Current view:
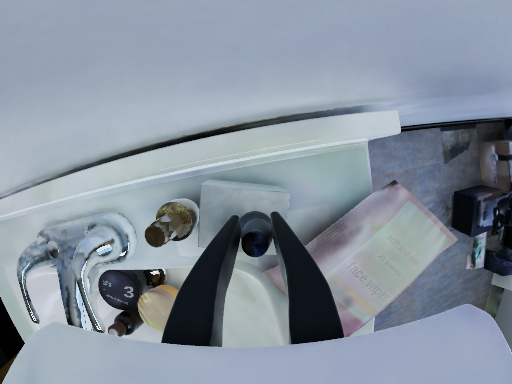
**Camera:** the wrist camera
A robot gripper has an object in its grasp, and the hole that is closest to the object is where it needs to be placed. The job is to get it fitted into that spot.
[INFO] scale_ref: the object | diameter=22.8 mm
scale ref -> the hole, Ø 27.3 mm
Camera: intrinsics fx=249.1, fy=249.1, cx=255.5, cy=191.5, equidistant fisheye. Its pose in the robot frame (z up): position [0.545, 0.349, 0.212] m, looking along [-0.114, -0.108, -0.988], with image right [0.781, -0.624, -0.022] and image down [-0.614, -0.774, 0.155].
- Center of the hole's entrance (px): [255, 228]
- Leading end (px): [257, 233]
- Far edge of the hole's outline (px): [254, 245]
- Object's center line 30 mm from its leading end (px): [255, 242]
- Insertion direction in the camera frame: [0.02, -0.16, 0.99]
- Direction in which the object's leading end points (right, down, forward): [0.06, -0.02, 1.00]

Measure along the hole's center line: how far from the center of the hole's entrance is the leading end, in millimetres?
Can't tell exactly at this size: about 0 to 14 mm. A closer look would settle it.

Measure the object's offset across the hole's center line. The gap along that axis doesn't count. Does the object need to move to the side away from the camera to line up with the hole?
No

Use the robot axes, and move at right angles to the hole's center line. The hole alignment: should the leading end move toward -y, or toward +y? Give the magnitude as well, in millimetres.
+y, 2.9 mm

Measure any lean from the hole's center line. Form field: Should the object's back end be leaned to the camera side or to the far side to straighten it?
The back end should be leaned 7.6° to the far side.

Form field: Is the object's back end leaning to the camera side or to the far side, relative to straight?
The back end leans 7.6° to the camera side.

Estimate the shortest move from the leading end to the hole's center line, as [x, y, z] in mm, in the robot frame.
[-0.3, 2.9, 0.0]

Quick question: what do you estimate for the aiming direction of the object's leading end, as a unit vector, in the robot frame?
[-0.06, -0.13, -0.99]
